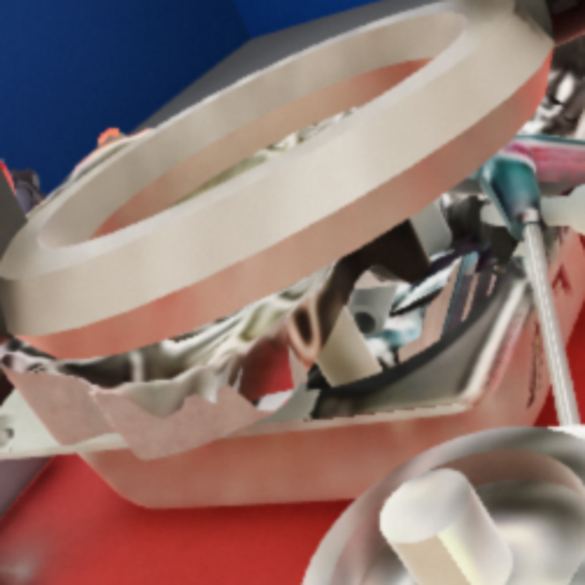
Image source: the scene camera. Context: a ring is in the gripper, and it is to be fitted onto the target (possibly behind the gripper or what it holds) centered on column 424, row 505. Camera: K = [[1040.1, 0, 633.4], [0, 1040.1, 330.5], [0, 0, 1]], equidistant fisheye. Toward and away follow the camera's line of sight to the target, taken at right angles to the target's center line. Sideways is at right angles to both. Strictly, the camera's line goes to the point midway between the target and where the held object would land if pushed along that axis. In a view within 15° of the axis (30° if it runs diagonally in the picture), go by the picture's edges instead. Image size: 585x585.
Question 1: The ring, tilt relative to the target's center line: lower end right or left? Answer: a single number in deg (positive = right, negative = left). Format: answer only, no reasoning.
-2
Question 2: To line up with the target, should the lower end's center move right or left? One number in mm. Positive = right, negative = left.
-3
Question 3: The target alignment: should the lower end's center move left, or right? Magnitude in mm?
3 mm left
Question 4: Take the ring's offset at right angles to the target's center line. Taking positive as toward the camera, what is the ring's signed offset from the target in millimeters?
-1 mm
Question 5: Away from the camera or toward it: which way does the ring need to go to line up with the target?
toward
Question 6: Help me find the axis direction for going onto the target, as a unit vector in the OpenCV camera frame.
[0.32, 0.77, 0.55]
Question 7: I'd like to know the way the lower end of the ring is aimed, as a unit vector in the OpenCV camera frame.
[0.33, 0.81, 0.48]
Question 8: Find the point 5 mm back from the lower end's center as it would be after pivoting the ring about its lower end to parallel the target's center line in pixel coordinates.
(247, 126)
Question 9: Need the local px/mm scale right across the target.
12.5
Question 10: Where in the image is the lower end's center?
(281, 190)
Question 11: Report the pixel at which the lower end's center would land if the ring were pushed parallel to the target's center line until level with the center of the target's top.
(448, 480)
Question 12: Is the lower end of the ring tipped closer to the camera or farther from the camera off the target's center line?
closer
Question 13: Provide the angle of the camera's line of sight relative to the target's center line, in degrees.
53
